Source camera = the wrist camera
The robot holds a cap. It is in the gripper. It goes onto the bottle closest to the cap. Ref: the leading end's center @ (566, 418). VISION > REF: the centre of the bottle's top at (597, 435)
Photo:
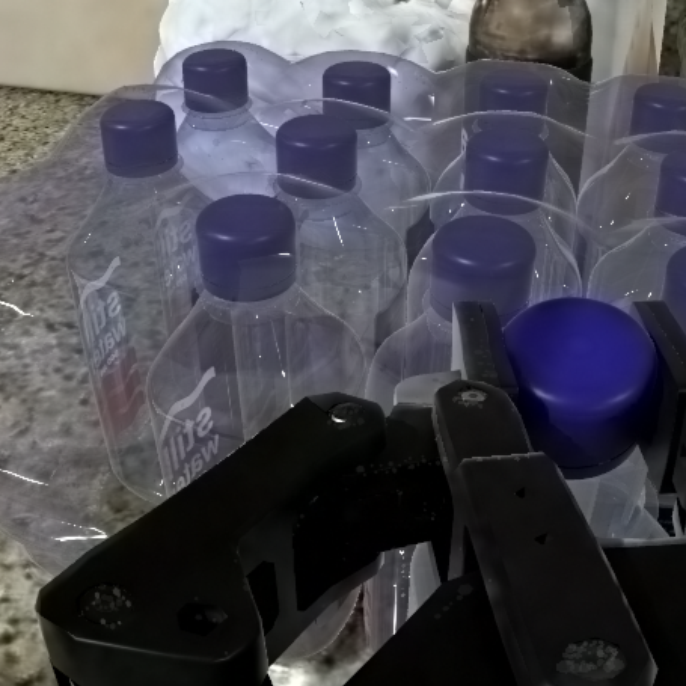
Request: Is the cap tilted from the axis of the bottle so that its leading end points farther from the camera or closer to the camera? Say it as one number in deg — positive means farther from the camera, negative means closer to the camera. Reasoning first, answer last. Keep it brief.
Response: If it were straight, the cap would be seen about 49° from end-on
It's seen about 39° from end-on
Its tail end leans 49 - 39 = 10° closer to the camera, so its leading end points farther from the camera
So: 10

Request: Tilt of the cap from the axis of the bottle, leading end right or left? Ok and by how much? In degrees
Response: 0°
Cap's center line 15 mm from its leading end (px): (575, 366)
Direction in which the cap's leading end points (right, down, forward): [0.05, 0.84, 0.55]
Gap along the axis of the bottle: 4.6 mm
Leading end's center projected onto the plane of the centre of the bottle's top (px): (563, 436)
